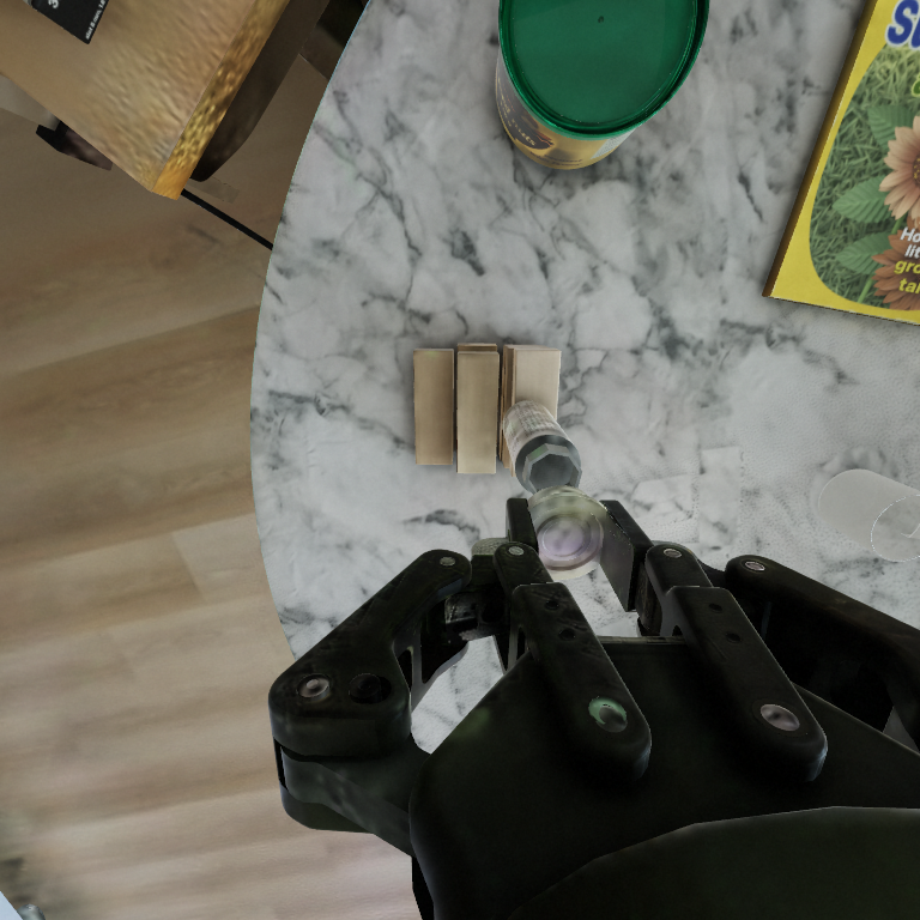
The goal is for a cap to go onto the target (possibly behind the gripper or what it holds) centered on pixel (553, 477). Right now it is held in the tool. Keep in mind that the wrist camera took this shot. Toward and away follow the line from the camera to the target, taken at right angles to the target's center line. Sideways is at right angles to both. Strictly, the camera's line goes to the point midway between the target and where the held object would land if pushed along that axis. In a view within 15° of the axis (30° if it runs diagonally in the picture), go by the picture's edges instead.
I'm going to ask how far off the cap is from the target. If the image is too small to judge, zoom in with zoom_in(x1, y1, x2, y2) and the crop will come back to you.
zoom_in(460, 400, 640, 580)
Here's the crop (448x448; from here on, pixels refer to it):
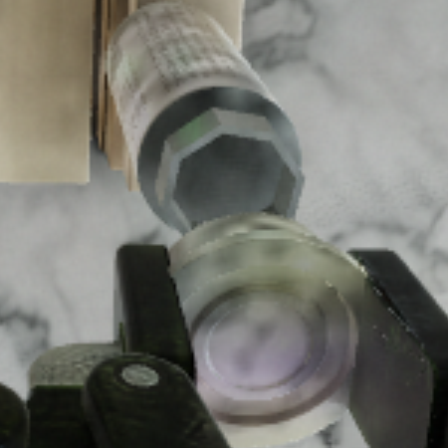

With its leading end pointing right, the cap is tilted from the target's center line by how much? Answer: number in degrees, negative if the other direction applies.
4

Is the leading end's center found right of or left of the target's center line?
left

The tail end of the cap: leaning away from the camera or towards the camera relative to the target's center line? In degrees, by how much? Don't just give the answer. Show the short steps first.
If it were straight, the cap would be seen about 28° from end-on
It's seen about 35° from end-on
Its tail end leans 35 - 28 = 7° away from the camera, so its leading end points towards the camera
Answer: away, 7°

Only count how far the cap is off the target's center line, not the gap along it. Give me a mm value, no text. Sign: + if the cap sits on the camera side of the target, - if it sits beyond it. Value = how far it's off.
-5.6

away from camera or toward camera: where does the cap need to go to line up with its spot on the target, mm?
toward camera, 5.6 mm
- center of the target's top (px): (233, 192)
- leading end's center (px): (243, 296)
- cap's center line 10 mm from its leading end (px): (255, 336)
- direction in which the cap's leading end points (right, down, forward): [0.01, -0.45, 0.89]
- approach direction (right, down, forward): [0.01, -0.32, 0.95]
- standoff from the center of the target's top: 23.5 mm
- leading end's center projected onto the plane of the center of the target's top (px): (217, 233)
